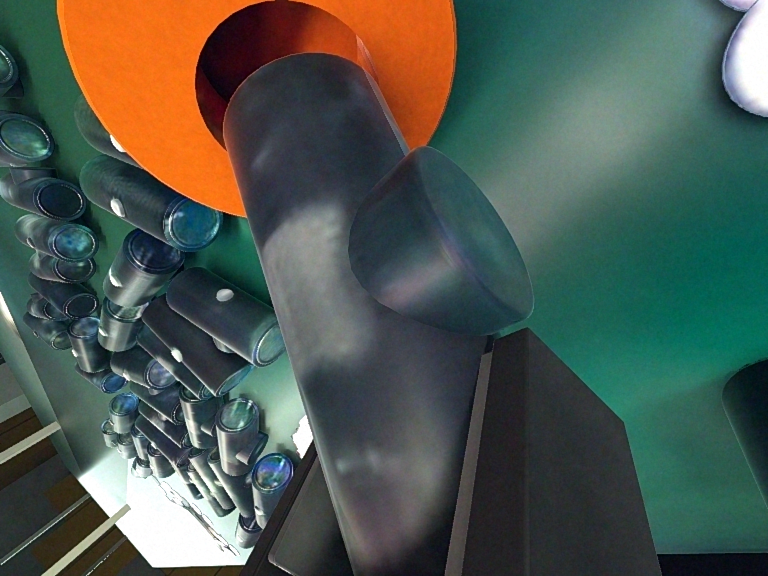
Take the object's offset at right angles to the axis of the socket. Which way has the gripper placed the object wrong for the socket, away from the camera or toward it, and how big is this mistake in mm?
Away from the camera, 1.8 mm.

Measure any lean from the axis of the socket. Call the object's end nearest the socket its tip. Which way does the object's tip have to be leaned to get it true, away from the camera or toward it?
Away

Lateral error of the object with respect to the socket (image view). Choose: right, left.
Right

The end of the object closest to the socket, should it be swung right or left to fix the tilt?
It should be swung right.

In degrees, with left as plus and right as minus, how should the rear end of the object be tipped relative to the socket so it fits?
+5°

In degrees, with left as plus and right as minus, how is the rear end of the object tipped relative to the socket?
-5°
